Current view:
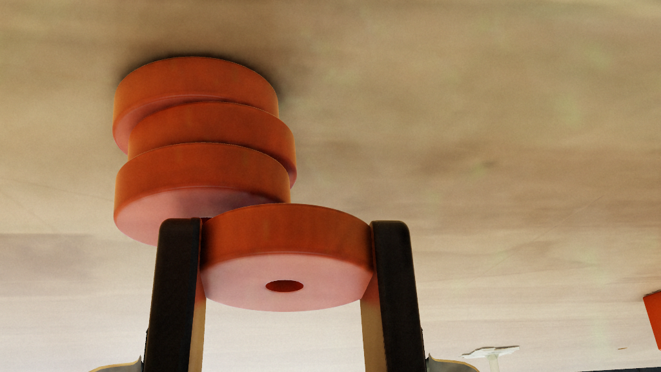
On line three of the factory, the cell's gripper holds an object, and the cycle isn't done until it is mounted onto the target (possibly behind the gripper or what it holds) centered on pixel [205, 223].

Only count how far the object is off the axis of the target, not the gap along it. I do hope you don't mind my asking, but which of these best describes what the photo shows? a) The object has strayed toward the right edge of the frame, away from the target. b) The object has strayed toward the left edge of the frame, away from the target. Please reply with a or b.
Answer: a

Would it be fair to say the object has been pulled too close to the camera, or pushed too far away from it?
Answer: pulled

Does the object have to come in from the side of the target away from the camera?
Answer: No

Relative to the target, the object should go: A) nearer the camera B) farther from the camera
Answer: B

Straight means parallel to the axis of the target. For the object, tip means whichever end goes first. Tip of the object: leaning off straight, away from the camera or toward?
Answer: Away

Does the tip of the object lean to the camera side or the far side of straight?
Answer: It leans to the far side, by 2.4°.

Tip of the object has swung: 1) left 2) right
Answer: 2
